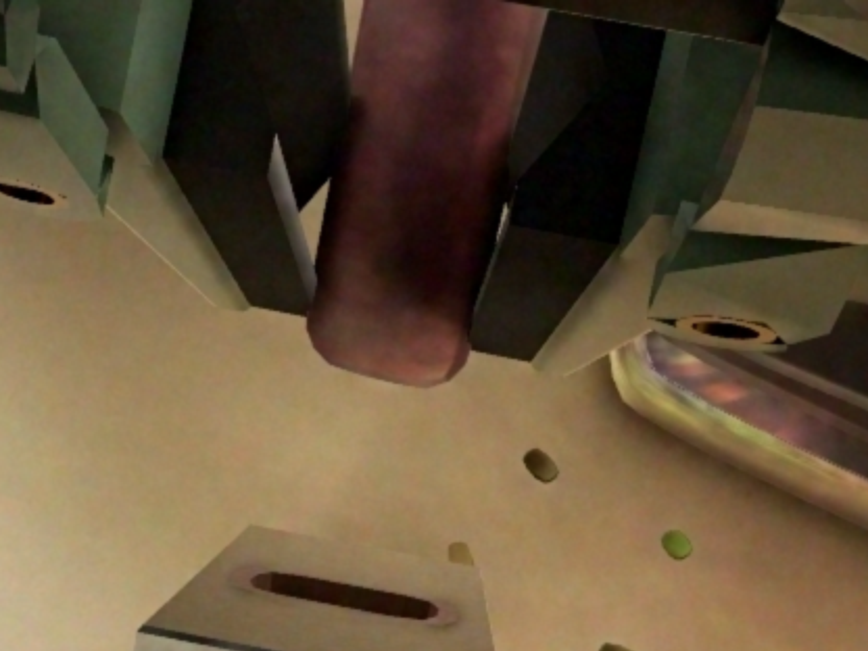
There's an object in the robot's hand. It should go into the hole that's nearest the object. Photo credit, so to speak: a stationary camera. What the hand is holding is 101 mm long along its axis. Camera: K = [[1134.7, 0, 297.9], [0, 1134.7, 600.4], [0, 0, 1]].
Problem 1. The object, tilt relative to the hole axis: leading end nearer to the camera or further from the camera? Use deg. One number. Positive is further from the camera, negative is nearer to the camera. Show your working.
Leading end at (383, 380)
30 mm back along its center line: (440, 92)
If it were straight, that would be at (436, 92)
The difference has a component of 0.4 px nearer to the camera
At about 2.08 px/mm, that's 0.4 / 2.08 = 0.2 mm
Its tail end leans asin(0.2 / 30) = 0° that way
=> 0
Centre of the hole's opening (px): (345, 595)
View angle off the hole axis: 77 degrees
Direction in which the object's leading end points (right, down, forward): [-0.18, 0.95, 0.24]
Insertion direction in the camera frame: [-0.17, 0.96, 0.23]
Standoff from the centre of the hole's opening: 24.0 mm
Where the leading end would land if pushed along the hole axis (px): (345, 590)
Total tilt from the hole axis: 1 degree
